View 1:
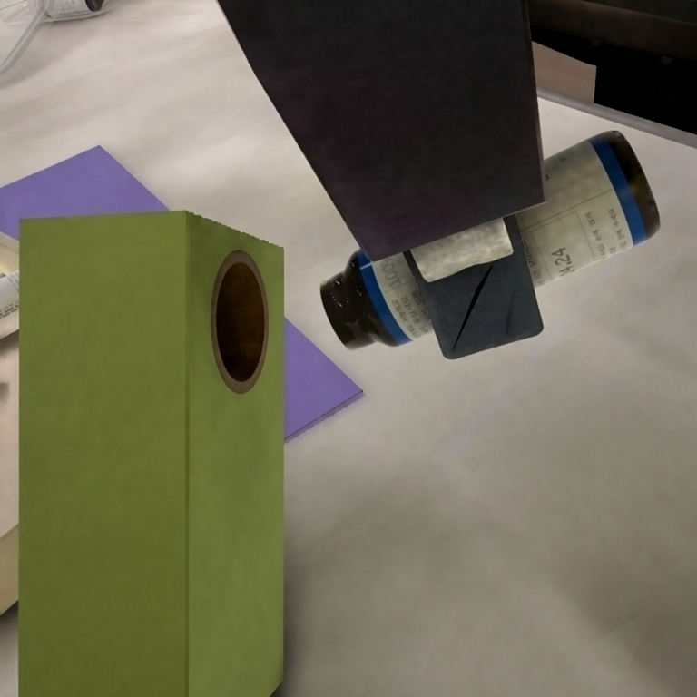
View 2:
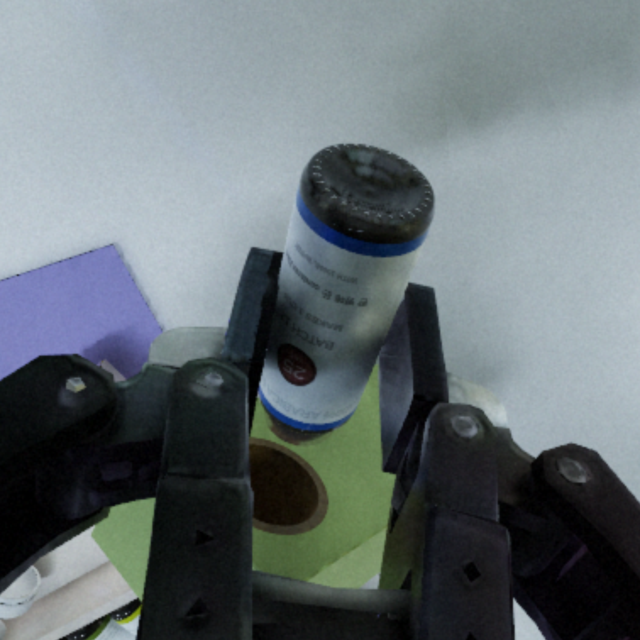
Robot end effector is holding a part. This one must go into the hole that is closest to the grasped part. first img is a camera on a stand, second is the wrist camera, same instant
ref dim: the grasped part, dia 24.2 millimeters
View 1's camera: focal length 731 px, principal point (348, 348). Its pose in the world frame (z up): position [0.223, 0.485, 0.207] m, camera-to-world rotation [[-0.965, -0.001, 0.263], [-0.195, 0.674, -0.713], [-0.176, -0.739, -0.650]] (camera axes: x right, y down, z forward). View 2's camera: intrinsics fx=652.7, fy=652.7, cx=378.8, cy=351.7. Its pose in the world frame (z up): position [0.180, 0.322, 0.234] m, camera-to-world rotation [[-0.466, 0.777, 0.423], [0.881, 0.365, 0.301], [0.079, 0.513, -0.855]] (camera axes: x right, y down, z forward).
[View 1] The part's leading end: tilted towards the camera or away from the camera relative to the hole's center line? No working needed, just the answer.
away

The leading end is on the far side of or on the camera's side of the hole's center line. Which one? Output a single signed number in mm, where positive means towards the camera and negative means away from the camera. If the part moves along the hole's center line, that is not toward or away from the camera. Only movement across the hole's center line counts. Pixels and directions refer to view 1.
-1.1

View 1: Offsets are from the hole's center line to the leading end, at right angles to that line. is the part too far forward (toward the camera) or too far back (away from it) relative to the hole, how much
too far back, 1.1 mm
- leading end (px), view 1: (339, 315)
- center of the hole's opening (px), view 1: (242, 322)
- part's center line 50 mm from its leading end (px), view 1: (545, 222)
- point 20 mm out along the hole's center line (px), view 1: (322, 321)
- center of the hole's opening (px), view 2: (269, 482)
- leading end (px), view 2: (301, 414)
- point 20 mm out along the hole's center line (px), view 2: (300, 427)
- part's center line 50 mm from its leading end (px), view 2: (346, 266)
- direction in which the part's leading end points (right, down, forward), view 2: [-0.26, 0.63, 0.73]
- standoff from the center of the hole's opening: 23.9 mm
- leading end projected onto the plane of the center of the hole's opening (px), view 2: (263, 481)
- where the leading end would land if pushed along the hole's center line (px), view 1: (244, 316)
